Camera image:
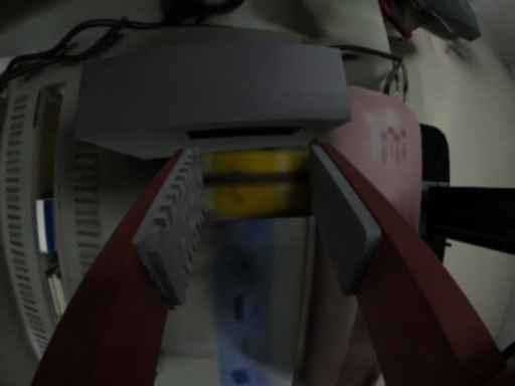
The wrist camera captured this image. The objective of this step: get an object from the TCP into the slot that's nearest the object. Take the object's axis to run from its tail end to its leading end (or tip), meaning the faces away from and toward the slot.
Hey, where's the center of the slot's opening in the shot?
(243, 132)
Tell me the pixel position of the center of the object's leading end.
(254, 151)
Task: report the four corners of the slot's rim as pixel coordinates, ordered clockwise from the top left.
(182, 131), (304, 126), (292, 135), (189, 139)
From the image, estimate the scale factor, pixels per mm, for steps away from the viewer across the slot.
0.6
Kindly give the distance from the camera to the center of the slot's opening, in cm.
8.1 cm
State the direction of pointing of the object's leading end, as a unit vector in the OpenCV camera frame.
[-0.07, -1.00, 0.03]
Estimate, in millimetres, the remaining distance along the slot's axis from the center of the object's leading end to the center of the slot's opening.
6.8 mm
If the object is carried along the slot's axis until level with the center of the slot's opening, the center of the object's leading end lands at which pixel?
(253, 131)
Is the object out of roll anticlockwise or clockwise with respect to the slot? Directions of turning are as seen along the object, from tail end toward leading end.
anticlockwise
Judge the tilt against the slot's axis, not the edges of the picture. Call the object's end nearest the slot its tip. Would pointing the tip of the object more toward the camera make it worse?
No
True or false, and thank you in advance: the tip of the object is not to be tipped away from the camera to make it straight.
True
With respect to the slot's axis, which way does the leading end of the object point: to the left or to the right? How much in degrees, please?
0°
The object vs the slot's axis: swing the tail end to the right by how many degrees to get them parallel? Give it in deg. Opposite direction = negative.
0
